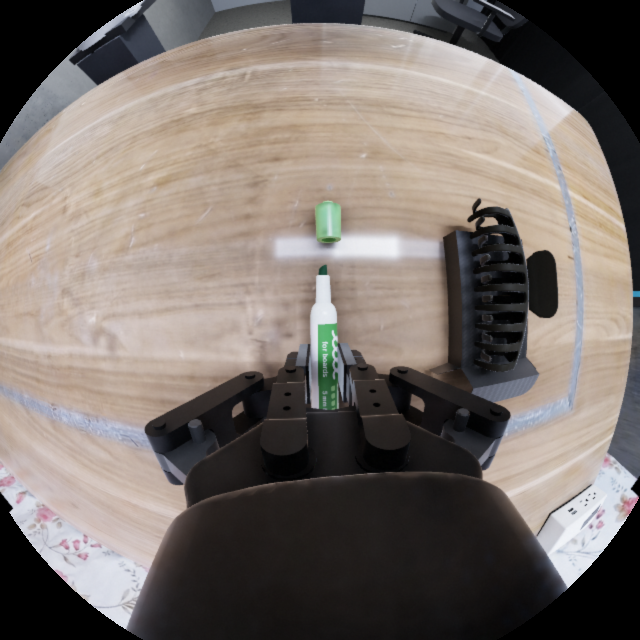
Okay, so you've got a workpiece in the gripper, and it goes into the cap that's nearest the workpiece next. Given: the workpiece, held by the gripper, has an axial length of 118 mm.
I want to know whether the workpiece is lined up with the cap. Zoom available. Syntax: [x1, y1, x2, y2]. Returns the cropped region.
[270, 220, 380, 330]
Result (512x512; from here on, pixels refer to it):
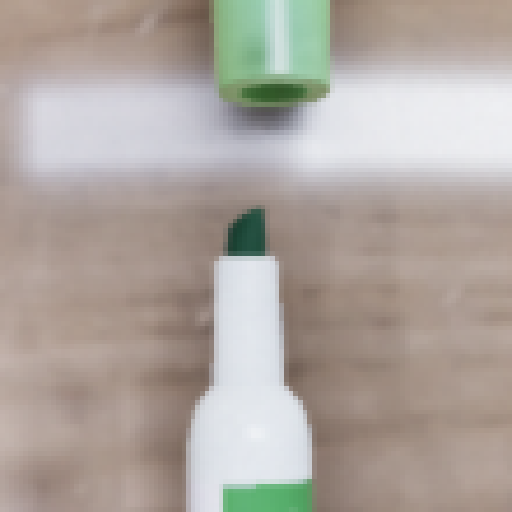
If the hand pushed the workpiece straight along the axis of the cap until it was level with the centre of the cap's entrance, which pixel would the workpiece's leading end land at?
[248, 78]
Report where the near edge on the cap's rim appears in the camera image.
[274, 82]
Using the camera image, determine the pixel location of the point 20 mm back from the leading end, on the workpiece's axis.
[254, 361]
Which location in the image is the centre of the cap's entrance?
[274, 92]
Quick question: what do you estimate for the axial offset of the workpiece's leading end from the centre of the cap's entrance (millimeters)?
17
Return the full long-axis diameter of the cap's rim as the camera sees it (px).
69
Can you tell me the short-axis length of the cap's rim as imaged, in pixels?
19
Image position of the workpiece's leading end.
[251, 207]
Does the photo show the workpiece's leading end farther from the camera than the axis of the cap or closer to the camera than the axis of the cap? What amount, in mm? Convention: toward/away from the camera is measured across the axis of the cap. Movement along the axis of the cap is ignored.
Unclear from this view: probably between 13 mm closer and 3 mm closer. I'd look again from closer, or from another side.
